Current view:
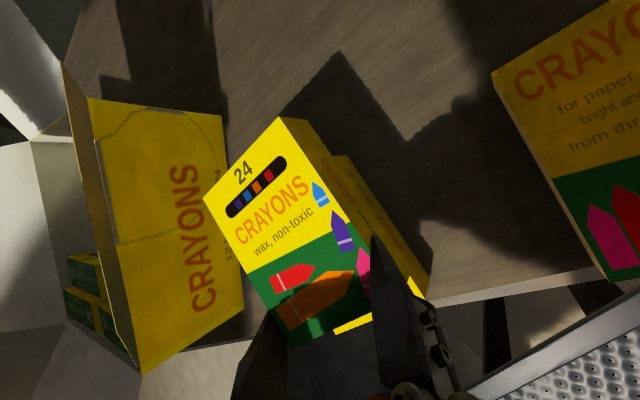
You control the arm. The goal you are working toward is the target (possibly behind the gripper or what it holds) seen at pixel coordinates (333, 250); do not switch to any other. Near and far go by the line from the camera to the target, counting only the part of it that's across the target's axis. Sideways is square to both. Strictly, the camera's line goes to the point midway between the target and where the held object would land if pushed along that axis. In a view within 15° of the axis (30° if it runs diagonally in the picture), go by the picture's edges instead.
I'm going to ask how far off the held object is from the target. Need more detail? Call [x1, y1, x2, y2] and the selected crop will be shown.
[190, 20, 570, 400]
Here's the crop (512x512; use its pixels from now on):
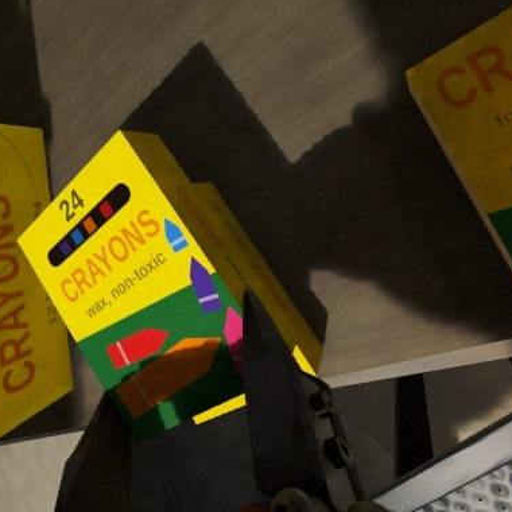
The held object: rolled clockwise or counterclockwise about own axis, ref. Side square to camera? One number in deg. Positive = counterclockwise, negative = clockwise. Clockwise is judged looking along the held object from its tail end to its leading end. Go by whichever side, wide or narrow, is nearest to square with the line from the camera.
11
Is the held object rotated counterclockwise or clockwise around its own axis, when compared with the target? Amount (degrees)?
Counterclockwise, 1 degree
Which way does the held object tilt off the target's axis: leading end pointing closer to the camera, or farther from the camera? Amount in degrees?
Farther, 5 degrees
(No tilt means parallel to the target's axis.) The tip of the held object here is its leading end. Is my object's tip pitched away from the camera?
Yes.
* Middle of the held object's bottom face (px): (163, 275)
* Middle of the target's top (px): (193, 310)
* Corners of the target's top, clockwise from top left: (102, 261), (190, 182), (318, 377), (195, 424)
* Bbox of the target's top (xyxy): [102, 182, 318, 424]
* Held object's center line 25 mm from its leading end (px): (130, 289)
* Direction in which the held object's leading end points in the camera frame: [0.45, -0.13, 0.89]
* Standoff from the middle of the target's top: 17.0 mm
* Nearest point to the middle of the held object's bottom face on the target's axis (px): (174, 321)
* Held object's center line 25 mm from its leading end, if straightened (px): (125, 290)
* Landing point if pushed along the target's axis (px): (183, 267)
